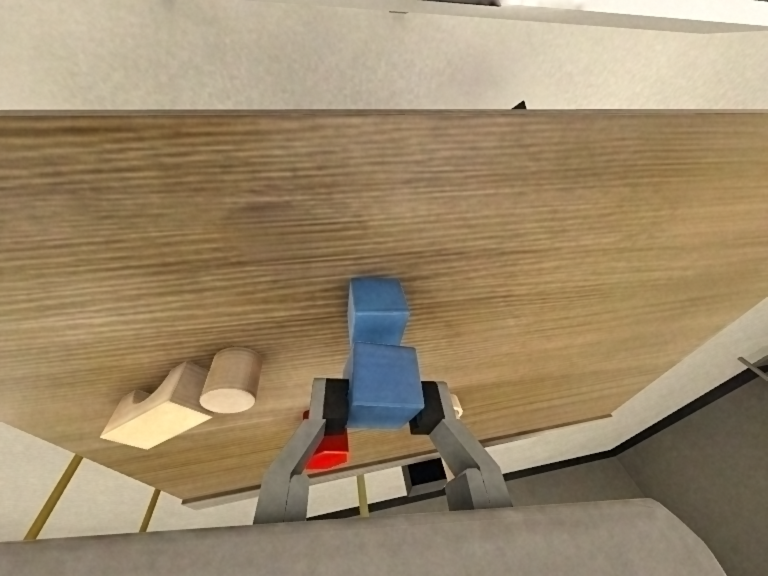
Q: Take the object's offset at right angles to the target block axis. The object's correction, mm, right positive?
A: 3.4 mm
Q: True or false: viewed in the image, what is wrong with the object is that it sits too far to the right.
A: False
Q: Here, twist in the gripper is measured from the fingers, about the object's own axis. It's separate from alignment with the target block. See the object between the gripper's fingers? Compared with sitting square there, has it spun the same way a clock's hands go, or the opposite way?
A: It has spun the same way as a clock's hands, by 5°.
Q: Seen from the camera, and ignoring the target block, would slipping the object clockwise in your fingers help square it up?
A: No
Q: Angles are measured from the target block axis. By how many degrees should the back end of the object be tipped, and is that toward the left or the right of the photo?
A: 7°, toward the right.
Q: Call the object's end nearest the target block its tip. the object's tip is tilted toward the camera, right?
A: yes
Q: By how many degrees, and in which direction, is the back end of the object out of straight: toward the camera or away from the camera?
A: 4°, away from the camera
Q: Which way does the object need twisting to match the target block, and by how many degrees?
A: Counterclockwise, 8°
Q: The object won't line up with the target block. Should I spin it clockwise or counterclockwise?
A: Spin it 8° counterclockwise.
